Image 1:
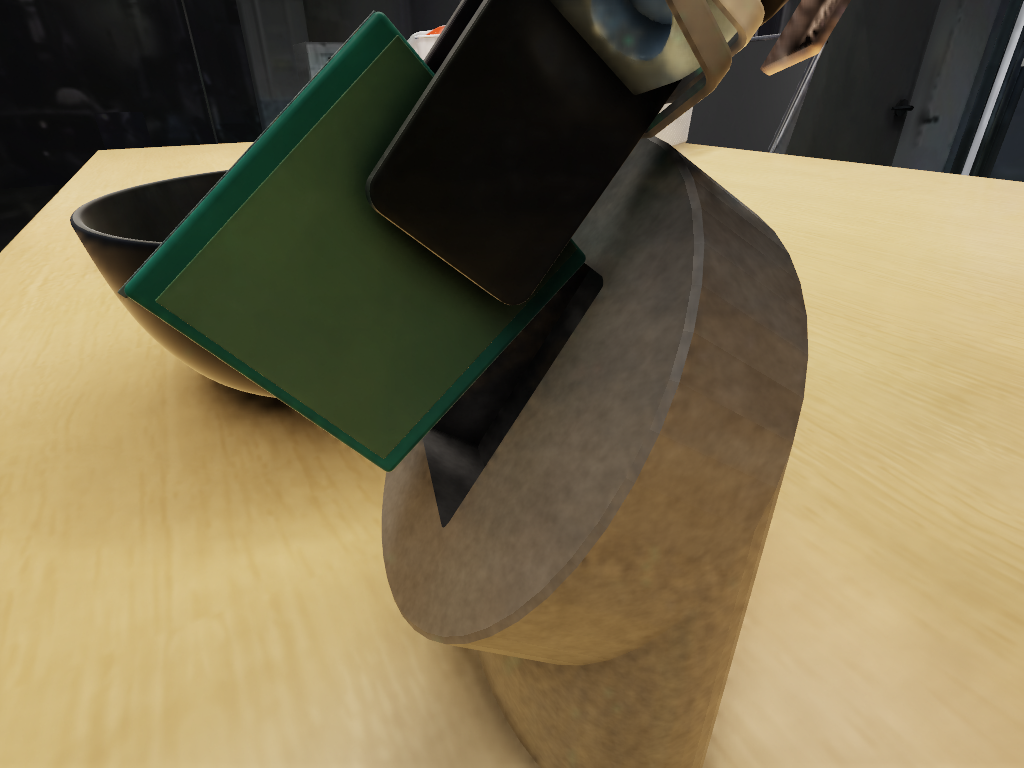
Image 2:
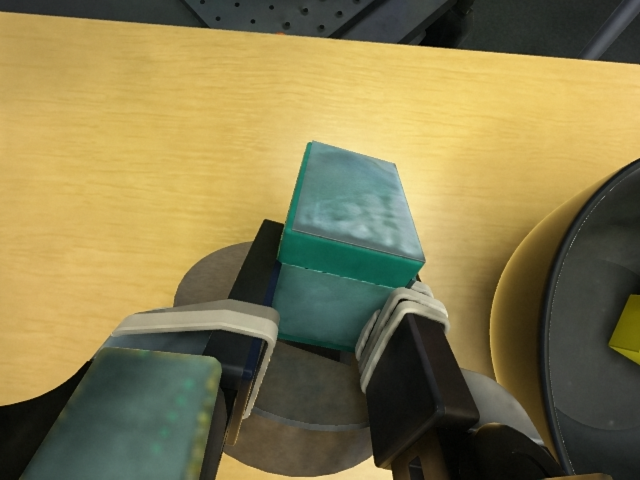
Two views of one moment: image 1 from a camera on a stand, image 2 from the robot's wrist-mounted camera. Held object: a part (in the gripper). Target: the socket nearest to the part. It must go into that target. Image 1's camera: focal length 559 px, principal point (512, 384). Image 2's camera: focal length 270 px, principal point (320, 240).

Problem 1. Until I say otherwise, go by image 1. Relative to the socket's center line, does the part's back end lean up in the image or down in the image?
Up
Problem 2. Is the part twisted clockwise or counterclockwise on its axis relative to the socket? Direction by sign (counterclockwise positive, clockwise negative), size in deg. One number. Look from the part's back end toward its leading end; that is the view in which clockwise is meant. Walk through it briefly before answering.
Across its leading end, its midline runs from (377, 436) to (551, 246)
Matched to the socket, that would run from (375, 426) to (559, 250)
So it's rolled about 9° counterclockwise
So: 9
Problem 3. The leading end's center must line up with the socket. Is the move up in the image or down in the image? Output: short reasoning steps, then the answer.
Leading end at (464, 341), socket at (493, 367)
Gap along the axis ≈ 6.4 mm
Pushed straight in, it lands at (498, 357)
Its miss has a component of 11.3 px up in the image
Scale that way ≈ 6.3 px/mm
Offset = 11.3 / 6.3 = 1.8 mm
So: Down
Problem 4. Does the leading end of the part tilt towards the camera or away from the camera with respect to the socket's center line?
Away
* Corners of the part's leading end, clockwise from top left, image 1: (520, 237), (592, 257), (390, 477), (366, 405)
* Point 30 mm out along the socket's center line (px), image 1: (308, 283)
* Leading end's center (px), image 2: (316, 287)
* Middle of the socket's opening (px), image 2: (310, 299)
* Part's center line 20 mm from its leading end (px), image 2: (334, 241)
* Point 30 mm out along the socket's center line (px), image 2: (338, 217)
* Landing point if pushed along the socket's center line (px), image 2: (310, 302)
